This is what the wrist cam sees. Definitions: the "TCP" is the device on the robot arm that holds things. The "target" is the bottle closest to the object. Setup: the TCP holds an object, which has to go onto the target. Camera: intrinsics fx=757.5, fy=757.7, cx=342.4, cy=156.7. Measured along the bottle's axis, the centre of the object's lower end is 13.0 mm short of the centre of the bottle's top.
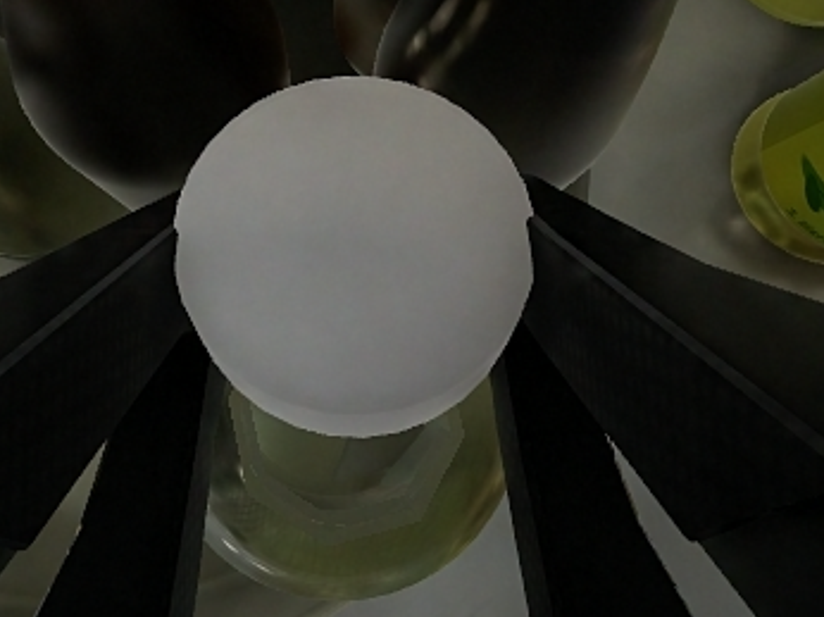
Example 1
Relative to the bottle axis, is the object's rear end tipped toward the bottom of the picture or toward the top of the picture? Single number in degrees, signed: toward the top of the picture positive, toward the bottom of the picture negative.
16
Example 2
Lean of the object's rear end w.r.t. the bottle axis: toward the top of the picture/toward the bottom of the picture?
Up
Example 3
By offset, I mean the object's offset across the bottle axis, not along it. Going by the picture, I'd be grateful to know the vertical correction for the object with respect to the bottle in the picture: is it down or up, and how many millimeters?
Down, 14 mm
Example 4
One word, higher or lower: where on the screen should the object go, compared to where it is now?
lower
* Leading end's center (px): [354, 271]
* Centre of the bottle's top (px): [346, 416]
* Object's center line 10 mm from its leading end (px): [354, 226]
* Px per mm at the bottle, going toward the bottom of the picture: 9.7
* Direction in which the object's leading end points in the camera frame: [0.02, 0.52, 0.85]
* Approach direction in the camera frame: [-0.02, 0.26, 0.97]
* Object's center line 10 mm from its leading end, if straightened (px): [358, 258]
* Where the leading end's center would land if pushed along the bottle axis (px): [350, 284]
